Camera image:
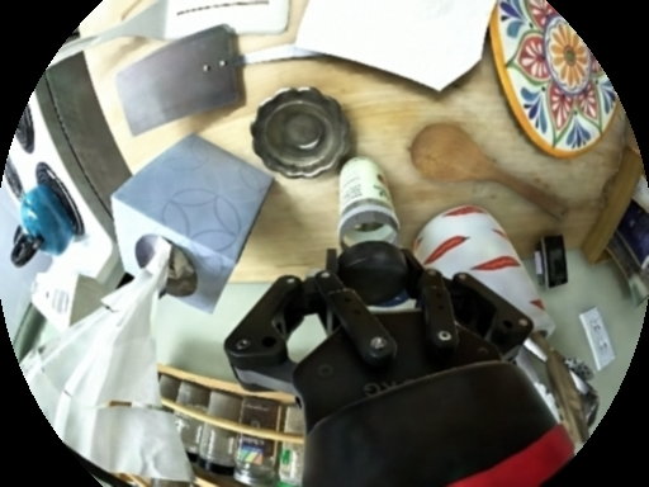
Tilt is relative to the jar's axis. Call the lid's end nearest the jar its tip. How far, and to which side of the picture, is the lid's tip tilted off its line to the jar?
4° to the left
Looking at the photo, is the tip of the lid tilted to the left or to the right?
To the left.
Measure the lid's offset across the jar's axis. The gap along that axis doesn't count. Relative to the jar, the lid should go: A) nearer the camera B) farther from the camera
A
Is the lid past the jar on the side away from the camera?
Yes
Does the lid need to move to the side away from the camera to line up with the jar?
No
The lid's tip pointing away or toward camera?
away
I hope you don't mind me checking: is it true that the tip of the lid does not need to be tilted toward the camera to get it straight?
No
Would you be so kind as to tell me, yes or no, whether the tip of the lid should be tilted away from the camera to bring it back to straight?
No
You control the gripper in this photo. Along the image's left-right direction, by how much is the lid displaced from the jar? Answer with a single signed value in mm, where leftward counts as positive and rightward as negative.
+2.2 mm
